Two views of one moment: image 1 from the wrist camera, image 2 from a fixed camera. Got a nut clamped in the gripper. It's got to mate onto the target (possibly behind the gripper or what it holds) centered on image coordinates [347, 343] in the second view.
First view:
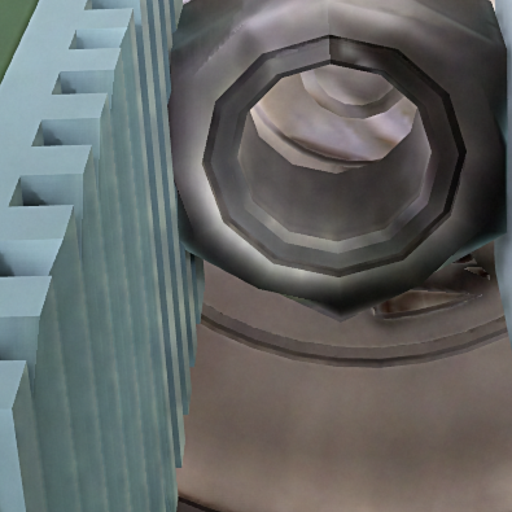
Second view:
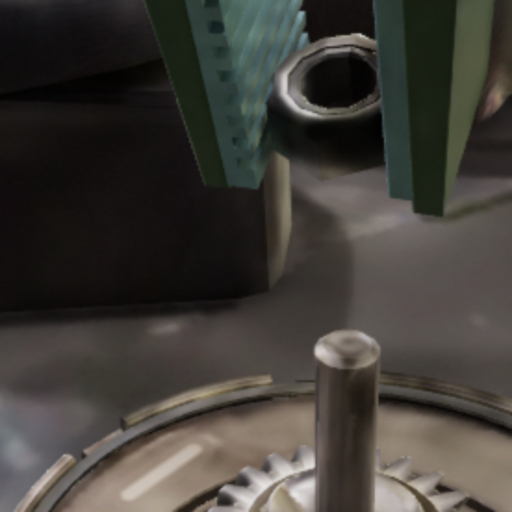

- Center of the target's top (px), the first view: (356, 61)
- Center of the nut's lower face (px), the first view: (332, 93)
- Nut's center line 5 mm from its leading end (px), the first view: (333, 130)
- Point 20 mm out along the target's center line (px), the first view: (355, 76)
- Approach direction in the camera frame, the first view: [0.08, -0.01, 1.00]
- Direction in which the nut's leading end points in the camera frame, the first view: [0.05, -0.32, 0.95]
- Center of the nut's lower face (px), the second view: (342, 126)
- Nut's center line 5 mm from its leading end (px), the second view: (339, 98)
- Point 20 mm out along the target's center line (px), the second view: (349, 227)
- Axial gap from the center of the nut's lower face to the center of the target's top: 35.5 mm
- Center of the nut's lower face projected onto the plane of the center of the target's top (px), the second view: (339, 342)
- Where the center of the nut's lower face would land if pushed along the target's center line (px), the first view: (341, 61)
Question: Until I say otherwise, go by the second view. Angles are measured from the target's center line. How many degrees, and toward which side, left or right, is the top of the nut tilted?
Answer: 4 degrees, left
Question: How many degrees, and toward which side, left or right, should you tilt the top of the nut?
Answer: 4 degrees, right
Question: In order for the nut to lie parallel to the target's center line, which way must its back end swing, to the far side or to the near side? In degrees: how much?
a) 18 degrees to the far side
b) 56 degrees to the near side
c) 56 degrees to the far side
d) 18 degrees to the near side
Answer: a
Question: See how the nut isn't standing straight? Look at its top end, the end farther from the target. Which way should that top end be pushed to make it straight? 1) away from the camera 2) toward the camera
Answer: 1
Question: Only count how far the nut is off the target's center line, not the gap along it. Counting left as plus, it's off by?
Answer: 1.1 mm
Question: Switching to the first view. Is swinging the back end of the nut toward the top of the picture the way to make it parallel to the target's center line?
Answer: Yes
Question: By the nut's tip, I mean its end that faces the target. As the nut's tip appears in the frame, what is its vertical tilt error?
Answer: Tip tilted up
